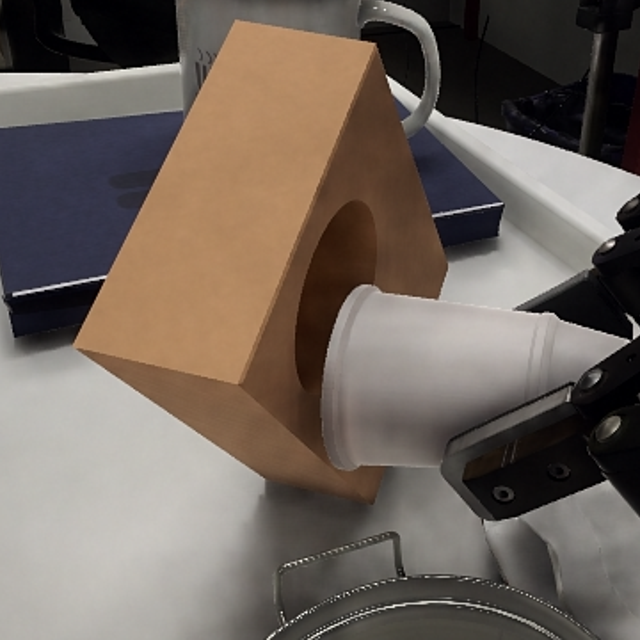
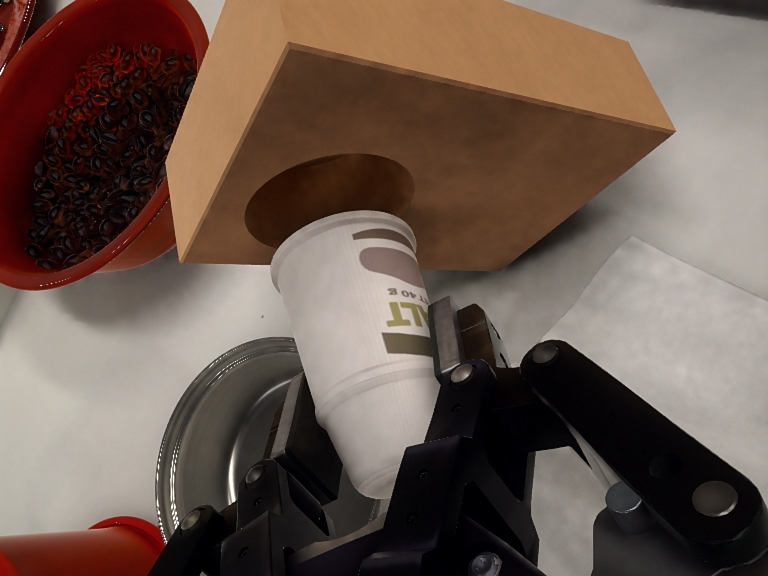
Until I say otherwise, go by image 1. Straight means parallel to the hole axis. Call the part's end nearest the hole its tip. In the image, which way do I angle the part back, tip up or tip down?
Tip up
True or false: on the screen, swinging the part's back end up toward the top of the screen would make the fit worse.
True
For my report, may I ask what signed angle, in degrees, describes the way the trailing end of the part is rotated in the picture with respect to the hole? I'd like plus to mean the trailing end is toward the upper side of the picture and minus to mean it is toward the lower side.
+7°
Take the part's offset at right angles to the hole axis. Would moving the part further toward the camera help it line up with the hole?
Yes
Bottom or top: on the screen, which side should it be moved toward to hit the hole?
top
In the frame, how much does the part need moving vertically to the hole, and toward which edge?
18.3 mm, toward the top edge
